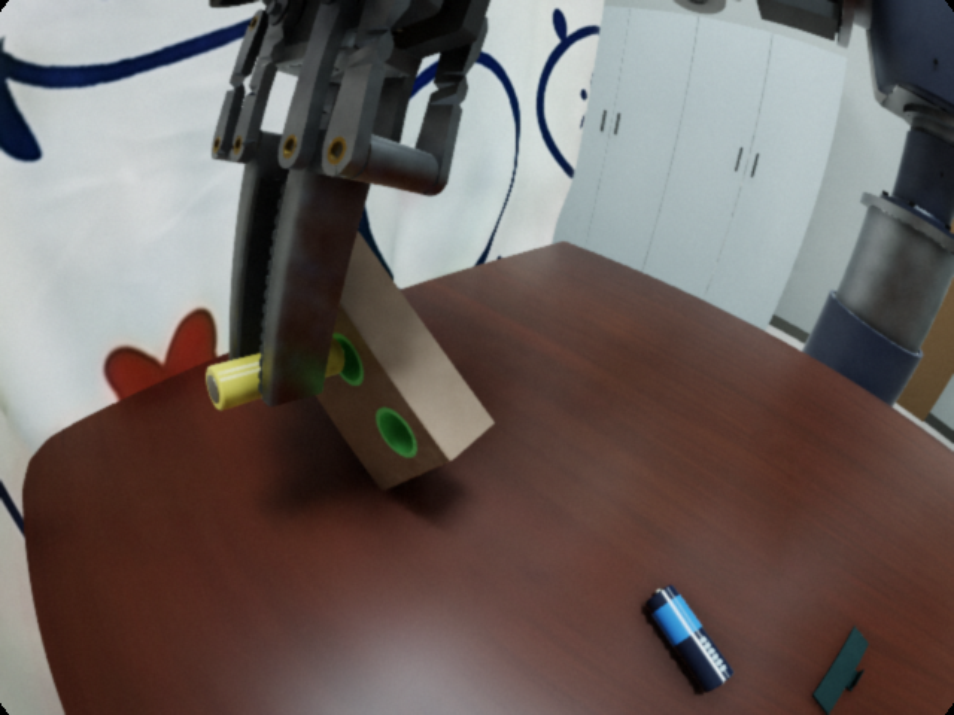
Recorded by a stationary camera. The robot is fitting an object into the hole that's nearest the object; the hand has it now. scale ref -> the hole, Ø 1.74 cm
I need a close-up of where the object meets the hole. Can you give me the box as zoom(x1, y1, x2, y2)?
zoom(210, 300, 400, 490)
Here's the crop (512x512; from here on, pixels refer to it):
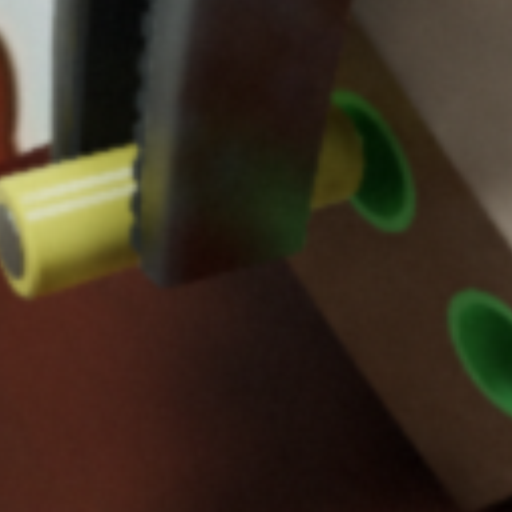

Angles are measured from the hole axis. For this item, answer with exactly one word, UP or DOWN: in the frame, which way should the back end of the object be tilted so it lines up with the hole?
DOWN

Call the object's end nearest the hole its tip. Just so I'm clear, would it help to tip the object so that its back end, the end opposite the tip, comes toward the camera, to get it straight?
No

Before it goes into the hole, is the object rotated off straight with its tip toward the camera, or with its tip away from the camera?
It's rotated with its tip away from the camera.

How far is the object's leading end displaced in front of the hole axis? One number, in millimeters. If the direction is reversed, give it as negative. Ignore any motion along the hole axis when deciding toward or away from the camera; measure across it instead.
-1
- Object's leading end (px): (342, 147)
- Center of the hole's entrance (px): (365, 162)
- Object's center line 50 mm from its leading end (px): (7, 241)
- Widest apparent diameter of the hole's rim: 125 px
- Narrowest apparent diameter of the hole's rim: 58 px
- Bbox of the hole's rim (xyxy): [328, 104, 405, 219]
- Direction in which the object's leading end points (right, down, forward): [0.55, -0.22, 0.81]
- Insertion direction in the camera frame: [0.60, -0.40, 0.70]
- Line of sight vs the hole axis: 62 degrees
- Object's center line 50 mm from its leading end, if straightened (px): (22, 314)
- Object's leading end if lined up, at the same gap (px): (355, 167)
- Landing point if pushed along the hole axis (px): (352, 142)
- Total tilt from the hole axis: 13 degrees
